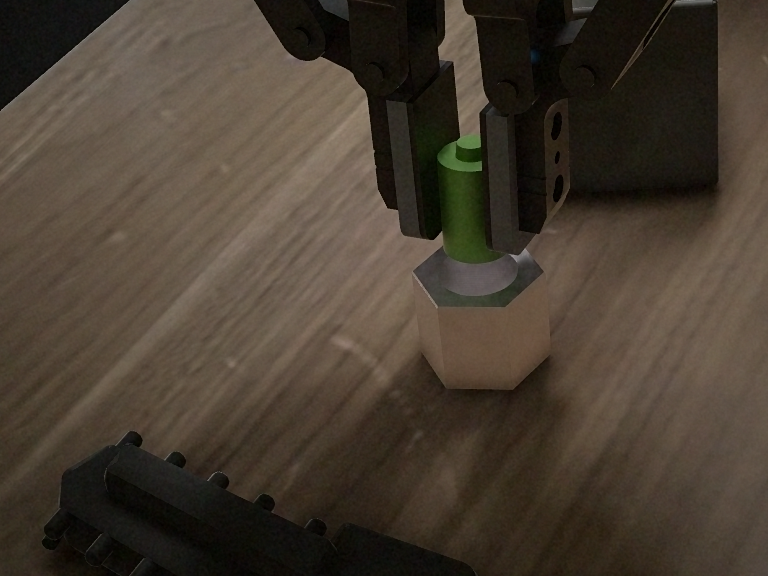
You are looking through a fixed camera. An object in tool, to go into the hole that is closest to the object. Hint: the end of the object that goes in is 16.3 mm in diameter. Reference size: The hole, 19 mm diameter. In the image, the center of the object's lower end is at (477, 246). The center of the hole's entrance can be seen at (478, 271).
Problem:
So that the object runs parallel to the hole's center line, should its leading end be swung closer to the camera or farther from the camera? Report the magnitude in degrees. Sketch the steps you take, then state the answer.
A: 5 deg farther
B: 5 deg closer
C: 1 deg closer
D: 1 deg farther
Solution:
Leading end at (477, 246)
20 mm back along its center line: (473, 172)
If it were straight, that would be at (470, 176)
The difference has a component of 4.6 px farther from the camera
At about 2.43 px/mm, that's 4.6 / 2.43 = 1.9 mm
Its top leans asin(1.9 / 20) = 5° that way, so its leading end points closer to the camera
=> A

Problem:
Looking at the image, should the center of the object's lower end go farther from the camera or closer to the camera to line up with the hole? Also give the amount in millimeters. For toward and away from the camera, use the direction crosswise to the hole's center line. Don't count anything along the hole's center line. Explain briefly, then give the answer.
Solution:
Leading end at (477, 246), hole at (478, 271)
Gap along the axis ≈ 3.9 mm
Pushed straight in, it lands at (478, 259)
Its miss has a component of 11.5 px farther from the camera
Scale that way ≈ 2.52 px/mm
Offset = 11.5 / 2.52 = 4.6 mm
=> 4.6 mm closer
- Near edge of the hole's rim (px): (480, 295)
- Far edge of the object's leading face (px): (475, 229)
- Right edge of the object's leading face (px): (511, 244)
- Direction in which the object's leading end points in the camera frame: [0.07, 0.85, 0.52]
